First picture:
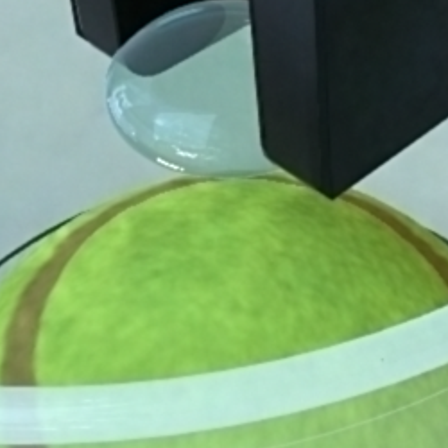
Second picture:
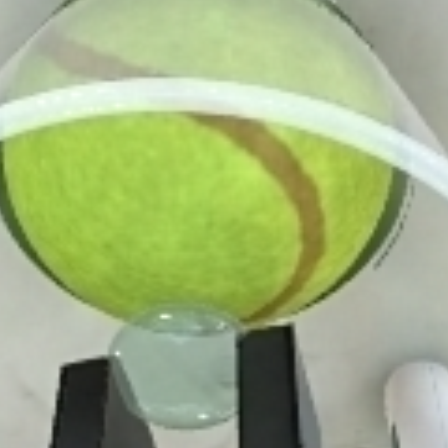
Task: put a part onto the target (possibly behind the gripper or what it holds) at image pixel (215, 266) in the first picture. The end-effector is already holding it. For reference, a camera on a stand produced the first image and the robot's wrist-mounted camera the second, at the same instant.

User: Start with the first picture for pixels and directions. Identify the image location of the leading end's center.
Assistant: [234, 112]
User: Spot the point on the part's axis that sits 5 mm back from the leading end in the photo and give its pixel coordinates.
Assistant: [229, 67]
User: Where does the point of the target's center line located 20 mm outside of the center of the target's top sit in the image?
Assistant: [188, 107]
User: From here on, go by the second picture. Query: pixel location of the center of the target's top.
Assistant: [191, 253]
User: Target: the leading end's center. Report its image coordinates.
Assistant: [185, 353]
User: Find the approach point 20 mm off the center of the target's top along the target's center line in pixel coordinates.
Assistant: [186, 341]
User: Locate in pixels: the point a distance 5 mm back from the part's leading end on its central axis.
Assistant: [184, 378]
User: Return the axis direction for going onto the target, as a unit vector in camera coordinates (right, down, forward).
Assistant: [0.03, -0.63, 0.78]
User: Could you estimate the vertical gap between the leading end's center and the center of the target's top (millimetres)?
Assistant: 17.8
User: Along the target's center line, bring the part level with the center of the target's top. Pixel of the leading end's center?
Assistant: [189, 275]
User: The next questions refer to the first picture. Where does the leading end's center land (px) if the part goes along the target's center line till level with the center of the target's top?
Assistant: [253, 251]
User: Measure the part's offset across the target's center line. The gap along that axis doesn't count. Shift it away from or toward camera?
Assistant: Toward
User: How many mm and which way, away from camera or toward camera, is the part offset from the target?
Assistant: 1.2 mm away from the camera.
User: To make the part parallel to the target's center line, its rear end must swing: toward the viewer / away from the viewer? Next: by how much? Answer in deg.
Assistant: 1° toward
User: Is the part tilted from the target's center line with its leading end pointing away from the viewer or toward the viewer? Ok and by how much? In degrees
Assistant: 1° toward
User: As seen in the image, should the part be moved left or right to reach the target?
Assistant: Left
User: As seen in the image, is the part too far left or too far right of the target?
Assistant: Too far right
